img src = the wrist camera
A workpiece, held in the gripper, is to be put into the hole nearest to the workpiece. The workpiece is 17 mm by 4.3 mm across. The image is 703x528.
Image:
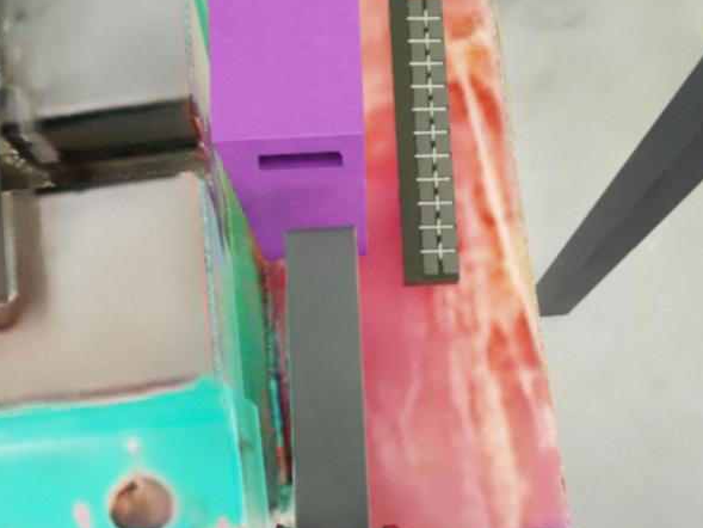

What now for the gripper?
Shift the workpiece 4.2 mm left and 8.3 mm toward the camera. Then guide it straight in.
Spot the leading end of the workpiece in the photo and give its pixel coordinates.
[320, 228]
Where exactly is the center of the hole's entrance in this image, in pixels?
[299, 161]
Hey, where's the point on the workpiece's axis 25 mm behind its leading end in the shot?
[324, 331]
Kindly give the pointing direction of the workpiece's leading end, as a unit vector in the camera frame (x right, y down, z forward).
[-0.05, -0.99, 0.13]
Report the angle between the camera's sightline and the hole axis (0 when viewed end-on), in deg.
62°
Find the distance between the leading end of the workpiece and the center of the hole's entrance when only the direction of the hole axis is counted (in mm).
12.4 mm
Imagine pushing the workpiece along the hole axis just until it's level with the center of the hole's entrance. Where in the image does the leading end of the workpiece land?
[318, 178]
